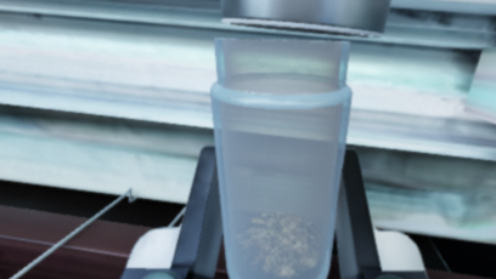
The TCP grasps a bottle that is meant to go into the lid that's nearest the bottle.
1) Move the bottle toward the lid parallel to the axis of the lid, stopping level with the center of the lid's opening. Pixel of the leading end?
(283, 28)
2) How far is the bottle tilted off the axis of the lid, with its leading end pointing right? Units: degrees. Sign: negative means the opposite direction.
-3
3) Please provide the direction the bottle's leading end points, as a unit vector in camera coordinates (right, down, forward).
[0.02, -0.93, -0.36]
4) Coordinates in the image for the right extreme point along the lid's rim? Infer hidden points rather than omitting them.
(372, 36)
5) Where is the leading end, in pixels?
(282, 39)
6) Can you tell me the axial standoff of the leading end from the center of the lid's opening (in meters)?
0.0029
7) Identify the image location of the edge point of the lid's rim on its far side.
(299, 32)
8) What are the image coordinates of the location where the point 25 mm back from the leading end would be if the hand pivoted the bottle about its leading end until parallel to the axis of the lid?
(276, 120)
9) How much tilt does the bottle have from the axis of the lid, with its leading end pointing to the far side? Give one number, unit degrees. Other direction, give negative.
0
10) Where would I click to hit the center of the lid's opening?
(301, 30)
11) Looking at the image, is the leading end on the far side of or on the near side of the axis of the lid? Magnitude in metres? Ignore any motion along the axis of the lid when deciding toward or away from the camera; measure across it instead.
Can't tell exactly from this view: probably between 0.0200 m to the near side and 0.0090 m to the far side. I'd look again from closer, or from another side.
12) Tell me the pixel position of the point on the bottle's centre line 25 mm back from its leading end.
(281, 121)
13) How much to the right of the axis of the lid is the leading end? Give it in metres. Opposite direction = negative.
-0.0052
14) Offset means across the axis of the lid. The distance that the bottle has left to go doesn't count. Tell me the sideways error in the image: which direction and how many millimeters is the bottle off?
Left, 5.2 mm
